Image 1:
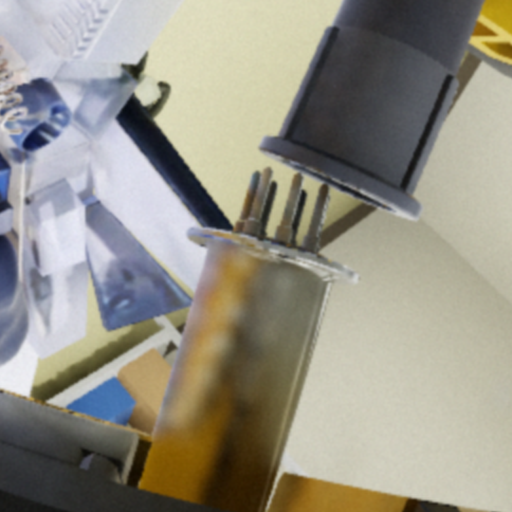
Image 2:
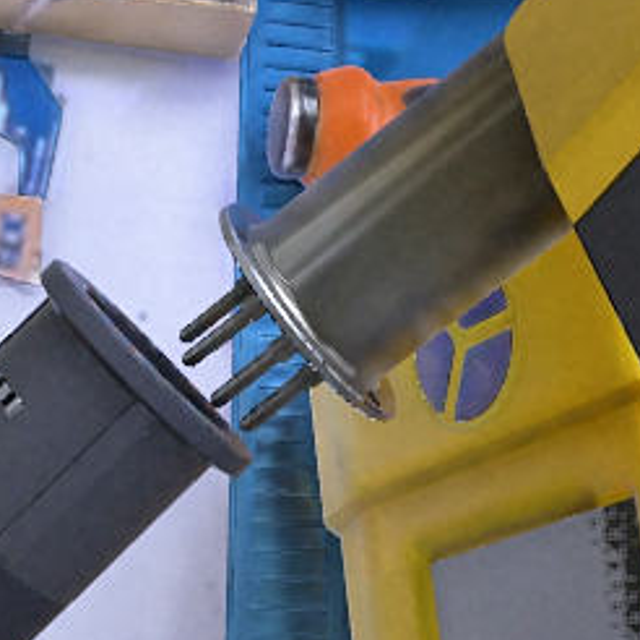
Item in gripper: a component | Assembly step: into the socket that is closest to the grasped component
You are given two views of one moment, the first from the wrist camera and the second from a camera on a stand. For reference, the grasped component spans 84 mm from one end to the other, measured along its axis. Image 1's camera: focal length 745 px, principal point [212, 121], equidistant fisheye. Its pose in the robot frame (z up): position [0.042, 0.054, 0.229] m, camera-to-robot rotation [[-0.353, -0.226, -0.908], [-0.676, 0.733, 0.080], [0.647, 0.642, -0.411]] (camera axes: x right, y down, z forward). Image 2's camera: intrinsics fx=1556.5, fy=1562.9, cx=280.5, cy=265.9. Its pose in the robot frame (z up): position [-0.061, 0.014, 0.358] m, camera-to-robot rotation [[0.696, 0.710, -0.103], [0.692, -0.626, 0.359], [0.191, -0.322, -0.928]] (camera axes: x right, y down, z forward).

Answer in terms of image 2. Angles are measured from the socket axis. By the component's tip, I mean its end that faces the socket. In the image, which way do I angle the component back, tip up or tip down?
Tip down
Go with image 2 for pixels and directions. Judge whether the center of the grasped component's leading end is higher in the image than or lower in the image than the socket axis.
lower
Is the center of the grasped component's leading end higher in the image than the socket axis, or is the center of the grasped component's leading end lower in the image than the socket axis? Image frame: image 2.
lower
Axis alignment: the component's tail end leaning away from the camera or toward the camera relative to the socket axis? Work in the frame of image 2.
toward
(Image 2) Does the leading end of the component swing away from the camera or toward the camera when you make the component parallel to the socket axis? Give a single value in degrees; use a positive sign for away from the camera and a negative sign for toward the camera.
-13
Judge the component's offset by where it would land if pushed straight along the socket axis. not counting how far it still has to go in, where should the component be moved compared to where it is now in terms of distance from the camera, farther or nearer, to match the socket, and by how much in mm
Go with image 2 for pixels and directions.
nearer, 5.0 mm
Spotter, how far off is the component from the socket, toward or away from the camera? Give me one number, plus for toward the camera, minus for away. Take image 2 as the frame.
-5.0 mm
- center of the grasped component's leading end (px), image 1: [293, 180]
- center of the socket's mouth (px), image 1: [337, 185]
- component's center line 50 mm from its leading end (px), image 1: [208, 474]
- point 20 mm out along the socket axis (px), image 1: [287, 292]
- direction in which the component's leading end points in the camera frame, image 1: [0.28, -0.93, 0.25]
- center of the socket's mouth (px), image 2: [155, 358]
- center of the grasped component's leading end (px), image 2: [215, 384]
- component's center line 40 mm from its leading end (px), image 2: [506, 155]
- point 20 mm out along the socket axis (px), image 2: [290, 227]
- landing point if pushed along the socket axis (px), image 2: [199, 399]
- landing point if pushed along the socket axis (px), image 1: [300, 167]
